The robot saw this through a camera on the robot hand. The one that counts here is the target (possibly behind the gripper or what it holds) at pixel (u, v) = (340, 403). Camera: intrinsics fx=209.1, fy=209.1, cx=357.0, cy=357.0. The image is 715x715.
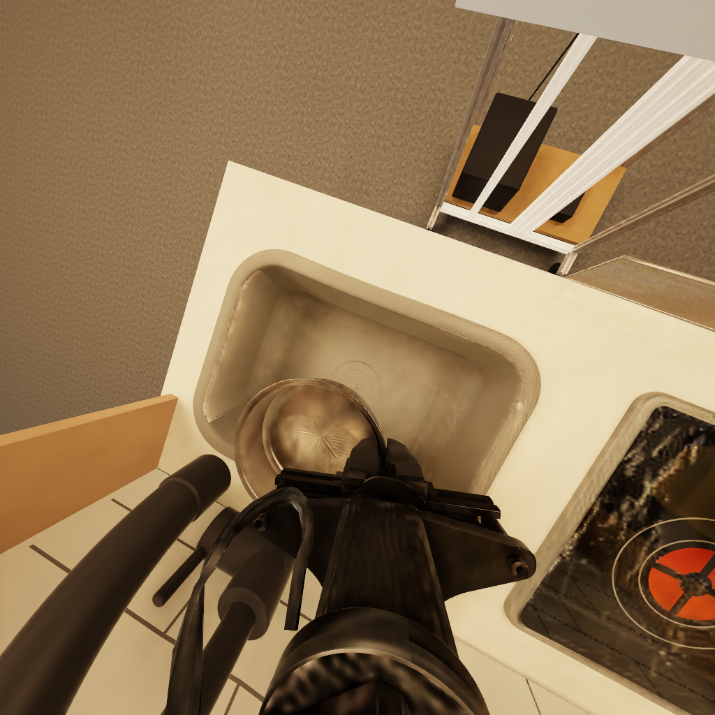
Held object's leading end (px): (321, 436)
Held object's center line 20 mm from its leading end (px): (311, 450)
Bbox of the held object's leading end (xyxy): [268, 379, 379, 489]
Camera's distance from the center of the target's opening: 16.5 cm
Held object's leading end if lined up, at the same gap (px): (338, 407)
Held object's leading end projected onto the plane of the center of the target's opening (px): (325, 430)
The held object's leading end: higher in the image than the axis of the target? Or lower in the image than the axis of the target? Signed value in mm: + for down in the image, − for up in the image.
+23
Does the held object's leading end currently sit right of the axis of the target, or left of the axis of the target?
Left
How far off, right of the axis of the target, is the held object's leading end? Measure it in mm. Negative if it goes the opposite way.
-13
